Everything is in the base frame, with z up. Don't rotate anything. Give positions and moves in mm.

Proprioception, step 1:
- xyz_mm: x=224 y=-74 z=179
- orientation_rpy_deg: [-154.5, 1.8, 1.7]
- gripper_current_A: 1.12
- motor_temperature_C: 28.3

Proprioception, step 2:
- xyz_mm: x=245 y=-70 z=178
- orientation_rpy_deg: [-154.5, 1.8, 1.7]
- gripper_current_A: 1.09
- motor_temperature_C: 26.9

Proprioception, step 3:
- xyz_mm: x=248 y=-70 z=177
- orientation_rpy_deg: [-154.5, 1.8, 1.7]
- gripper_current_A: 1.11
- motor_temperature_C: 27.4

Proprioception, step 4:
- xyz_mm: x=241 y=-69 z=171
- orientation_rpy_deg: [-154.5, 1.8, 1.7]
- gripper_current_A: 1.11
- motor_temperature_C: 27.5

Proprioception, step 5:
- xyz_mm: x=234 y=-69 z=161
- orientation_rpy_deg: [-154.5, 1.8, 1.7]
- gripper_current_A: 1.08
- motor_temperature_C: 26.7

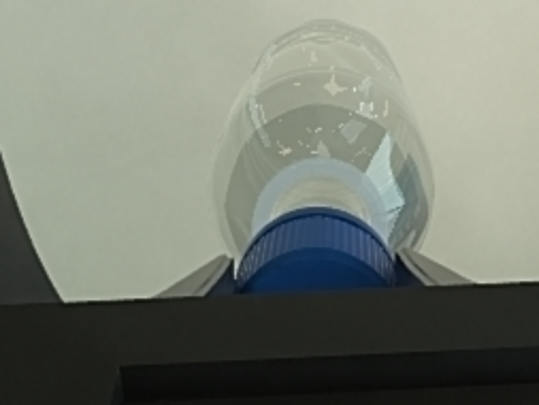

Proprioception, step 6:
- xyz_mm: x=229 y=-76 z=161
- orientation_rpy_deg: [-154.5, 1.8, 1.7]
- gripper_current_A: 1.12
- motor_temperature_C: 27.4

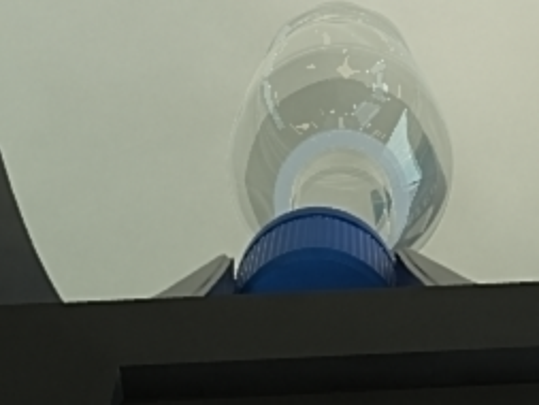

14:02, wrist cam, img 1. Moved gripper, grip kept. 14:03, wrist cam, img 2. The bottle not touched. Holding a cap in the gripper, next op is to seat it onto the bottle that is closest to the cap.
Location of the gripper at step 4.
x=241 y=-69 z=171
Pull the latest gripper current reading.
1.12 A
